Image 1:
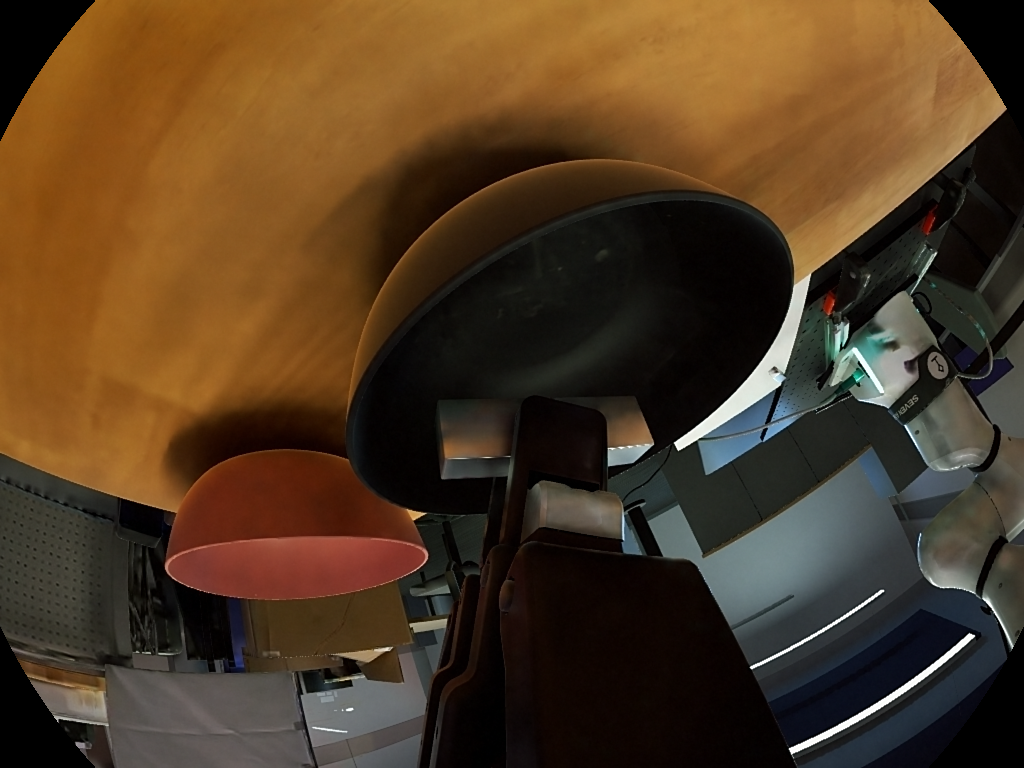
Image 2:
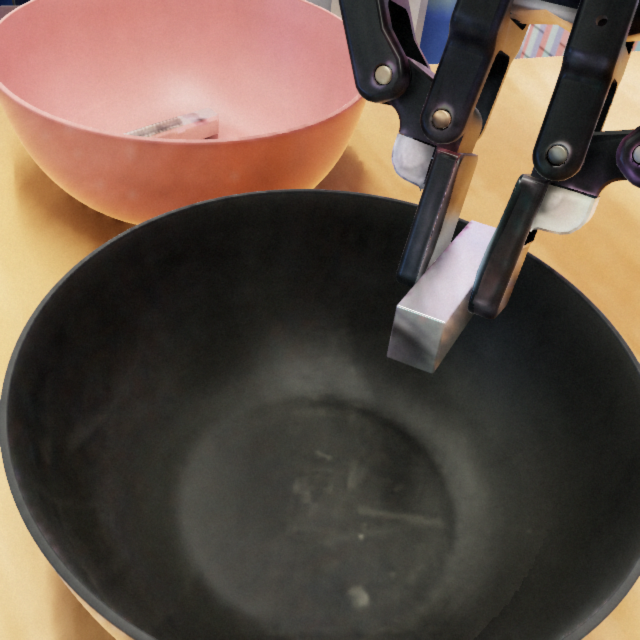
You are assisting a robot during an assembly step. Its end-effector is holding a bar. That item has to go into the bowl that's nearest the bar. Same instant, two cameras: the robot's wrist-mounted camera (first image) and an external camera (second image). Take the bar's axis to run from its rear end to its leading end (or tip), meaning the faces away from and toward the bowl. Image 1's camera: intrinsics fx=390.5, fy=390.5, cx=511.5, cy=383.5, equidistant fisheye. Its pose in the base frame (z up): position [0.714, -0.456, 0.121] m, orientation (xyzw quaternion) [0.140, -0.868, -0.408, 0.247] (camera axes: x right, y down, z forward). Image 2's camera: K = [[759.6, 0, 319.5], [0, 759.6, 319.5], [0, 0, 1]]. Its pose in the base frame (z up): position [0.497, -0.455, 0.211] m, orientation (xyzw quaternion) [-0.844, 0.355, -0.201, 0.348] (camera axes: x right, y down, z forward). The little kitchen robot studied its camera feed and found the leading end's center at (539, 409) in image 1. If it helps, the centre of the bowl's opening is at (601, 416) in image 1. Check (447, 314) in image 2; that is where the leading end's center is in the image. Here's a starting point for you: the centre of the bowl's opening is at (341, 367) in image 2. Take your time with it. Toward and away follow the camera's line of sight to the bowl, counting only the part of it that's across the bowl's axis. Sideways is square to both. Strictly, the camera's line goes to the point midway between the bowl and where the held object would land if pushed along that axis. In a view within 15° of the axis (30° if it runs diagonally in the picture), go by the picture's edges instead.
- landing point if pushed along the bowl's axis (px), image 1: (535, 398)
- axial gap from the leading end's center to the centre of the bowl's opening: 3.9 mm
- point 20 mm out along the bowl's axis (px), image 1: (626, 464)
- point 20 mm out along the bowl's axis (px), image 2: (350, 311)
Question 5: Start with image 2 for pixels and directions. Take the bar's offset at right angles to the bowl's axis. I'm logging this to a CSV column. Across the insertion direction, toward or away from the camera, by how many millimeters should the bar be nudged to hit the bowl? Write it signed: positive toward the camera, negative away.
26.0
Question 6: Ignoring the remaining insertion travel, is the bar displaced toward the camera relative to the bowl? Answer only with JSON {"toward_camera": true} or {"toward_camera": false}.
{"toward_camera": false}
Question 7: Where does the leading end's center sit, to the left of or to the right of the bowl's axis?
right
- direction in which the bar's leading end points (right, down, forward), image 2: [-0.10, 0.81, 0.57]
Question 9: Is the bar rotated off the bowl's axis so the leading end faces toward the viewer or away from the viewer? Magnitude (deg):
8 deg toward
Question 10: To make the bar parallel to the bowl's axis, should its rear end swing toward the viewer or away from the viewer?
toward
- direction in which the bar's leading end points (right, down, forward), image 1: [-0.19, -0.82, 0.54]
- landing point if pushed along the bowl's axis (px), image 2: (444, 324)
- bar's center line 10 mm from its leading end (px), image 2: (454, 284)
